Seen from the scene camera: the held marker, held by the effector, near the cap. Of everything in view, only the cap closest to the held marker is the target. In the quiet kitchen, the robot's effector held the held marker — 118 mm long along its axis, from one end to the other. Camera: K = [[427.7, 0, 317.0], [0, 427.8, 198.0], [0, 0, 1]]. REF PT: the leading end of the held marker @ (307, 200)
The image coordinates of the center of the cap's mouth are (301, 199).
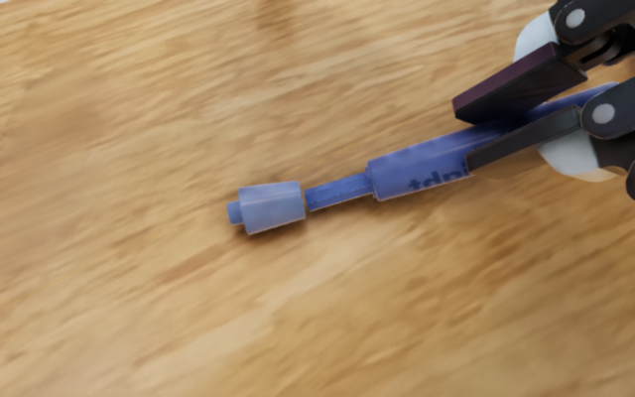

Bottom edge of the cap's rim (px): (305, 216)
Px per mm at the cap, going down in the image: 2.6
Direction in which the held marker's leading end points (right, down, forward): [-0.95, 0.29, 0.11]
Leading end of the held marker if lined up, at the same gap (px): (307, 198)
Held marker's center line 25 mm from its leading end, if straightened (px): (369, 188)
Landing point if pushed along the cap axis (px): (302, 202)
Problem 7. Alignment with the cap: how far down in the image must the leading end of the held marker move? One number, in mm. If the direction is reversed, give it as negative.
-1.1
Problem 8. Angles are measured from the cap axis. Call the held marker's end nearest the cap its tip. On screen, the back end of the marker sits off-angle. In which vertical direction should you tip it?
Down
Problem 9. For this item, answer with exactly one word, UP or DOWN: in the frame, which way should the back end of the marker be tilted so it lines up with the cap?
DOWN
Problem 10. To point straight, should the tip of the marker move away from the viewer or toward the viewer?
toward
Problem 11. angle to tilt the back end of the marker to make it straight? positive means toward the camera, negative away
-10.5°
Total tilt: 11.7°
